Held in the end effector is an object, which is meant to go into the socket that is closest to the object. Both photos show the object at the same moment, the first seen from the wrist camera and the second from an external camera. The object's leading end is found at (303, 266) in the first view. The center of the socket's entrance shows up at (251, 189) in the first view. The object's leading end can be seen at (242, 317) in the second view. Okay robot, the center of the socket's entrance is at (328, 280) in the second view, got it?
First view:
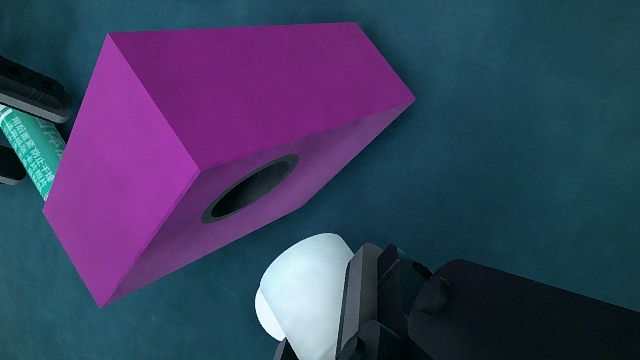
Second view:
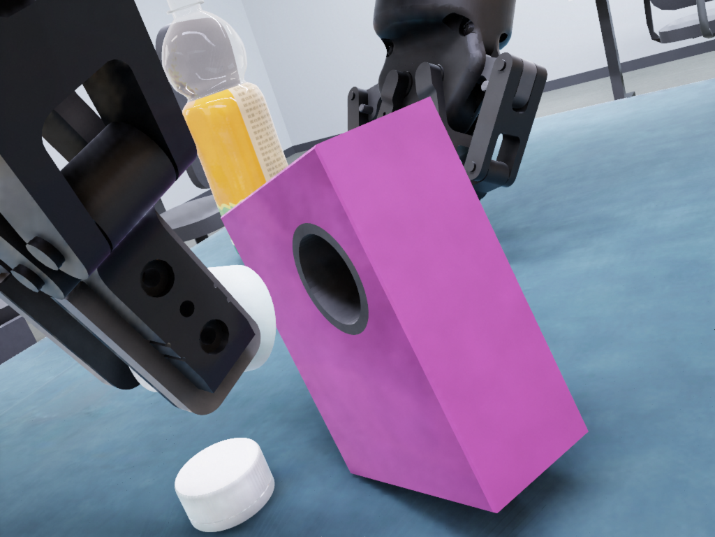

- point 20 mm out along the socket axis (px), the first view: (293, 249)
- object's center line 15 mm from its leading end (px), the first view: (333, 313)
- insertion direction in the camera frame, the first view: [-0.58, -0.80, 0.17]
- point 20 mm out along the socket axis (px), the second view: (263, 315)
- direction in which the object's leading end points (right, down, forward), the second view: [0.70, -0.08, 0.71]
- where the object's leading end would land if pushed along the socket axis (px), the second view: (327, 271)
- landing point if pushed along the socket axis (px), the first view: (249, 188)
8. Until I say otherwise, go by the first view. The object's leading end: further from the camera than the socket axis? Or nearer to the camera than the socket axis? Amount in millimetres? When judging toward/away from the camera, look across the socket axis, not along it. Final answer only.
nearer, 2.8 mm
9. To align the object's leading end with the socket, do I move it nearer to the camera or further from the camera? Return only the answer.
further
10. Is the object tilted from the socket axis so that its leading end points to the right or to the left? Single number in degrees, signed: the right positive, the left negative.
1
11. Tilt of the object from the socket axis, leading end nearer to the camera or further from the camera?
further
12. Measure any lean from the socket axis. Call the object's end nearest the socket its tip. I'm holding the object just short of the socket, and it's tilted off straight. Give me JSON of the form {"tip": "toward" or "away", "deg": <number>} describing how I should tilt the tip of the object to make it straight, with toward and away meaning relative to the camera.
{"tip": "toward", "deg": 24}
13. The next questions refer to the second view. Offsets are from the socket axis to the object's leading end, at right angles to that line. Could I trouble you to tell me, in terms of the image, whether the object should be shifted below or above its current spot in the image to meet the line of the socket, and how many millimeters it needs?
Below, 2.0 mm
